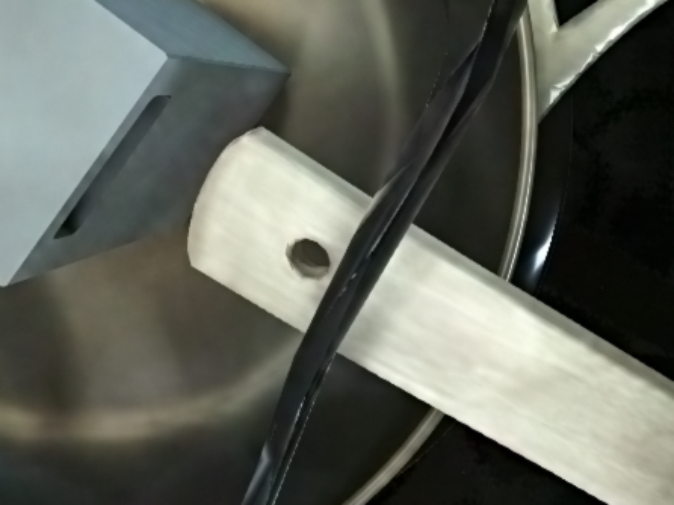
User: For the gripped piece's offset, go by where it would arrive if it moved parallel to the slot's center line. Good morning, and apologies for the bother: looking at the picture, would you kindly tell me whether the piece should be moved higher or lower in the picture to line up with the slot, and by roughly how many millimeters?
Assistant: Lower, by 6.4 mm

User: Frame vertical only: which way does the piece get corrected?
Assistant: Toward the bottom

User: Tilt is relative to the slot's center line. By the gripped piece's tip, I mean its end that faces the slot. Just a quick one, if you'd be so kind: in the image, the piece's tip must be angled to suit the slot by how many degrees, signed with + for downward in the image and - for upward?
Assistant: -5.3°

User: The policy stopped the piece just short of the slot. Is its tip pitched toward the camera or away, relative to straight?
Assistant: Its tip is pitched away from the camera.

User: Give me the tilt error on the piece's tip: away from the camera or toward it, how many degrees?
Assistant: Away from the camera, 4.6°
